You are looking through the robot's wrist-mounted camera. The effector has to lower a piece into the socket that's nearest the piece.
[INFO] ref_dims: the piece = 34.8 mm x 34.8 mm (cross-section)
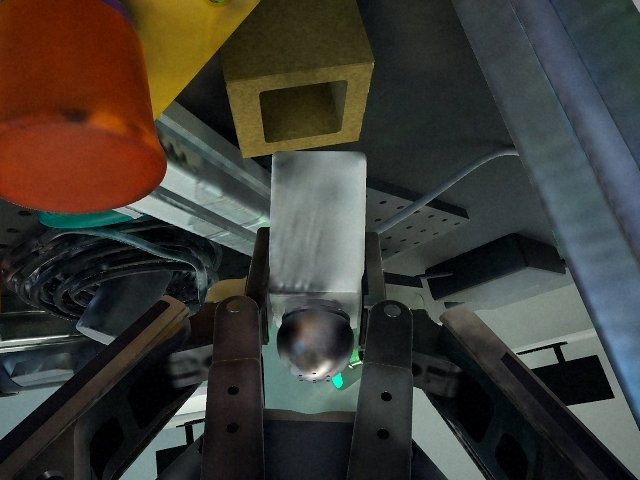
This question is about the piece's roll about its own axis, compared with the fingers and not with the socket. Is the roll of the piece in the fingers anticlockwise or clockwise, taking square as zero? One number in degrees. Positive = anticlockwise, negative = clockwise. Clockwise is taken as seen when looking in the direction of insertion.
+1
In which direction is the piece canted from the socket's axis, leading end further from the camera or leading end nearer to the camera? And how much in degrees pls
further, 14°
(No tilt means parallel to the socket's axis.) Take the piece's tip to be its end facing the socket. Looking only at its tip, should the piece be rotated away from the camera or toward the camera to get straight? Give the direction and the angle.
Toward the camera, 14°
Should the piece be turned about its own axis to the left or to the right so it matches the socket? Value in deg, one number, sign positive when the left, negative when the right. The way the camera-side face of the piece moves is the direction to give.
-2
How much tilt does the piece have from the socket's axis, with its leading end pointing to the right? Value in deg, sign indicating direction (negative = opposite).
+11
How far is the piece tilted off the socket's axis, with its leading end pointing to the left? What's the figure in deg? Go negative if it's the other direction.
-11
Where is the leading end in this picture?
(319, 180)
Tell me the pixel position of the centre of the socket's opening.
(303, 113)
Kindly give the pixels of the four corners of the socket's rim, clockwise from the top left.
(258, 91), (348, 79), (341, 132), (265, 143)
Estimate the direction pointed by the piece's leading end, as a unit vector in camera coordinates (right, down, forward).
[0.02, -0.83, 0.55]
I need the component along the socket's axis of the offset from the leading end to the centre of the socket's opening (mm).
33 mm
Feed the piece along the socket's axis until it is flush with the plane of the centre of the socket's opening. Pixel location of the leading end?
(304, 113)
